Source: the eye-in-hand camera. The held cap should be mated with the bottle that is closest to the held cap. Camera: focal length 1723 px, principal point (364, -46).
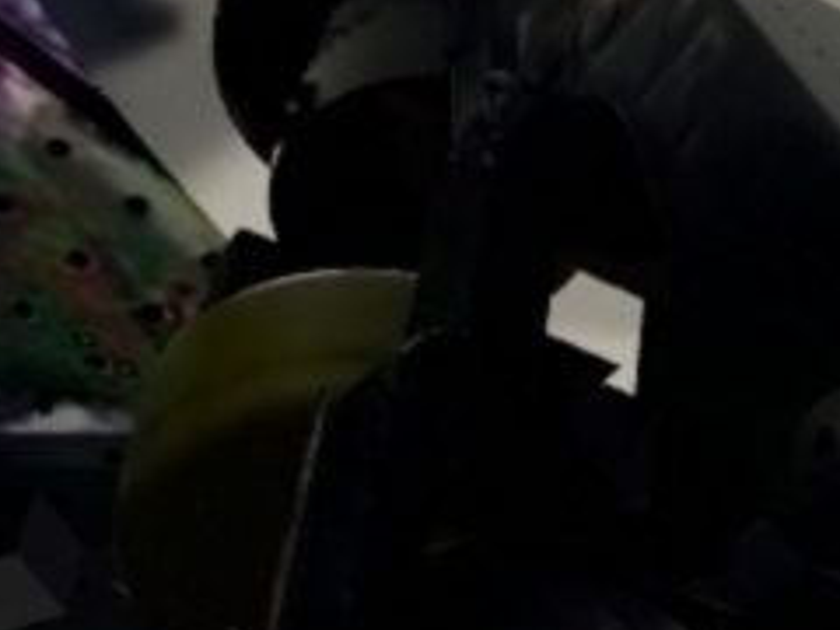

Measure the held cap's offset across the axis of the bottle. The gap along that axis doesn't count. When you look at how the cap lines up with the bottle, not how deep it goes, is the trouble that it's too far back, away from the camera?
Yes

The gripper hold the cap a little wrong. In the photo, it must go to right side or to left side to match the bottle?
Right side

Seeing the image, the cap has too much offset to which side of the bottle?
The left

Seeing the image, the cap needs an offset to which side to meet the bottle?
The right
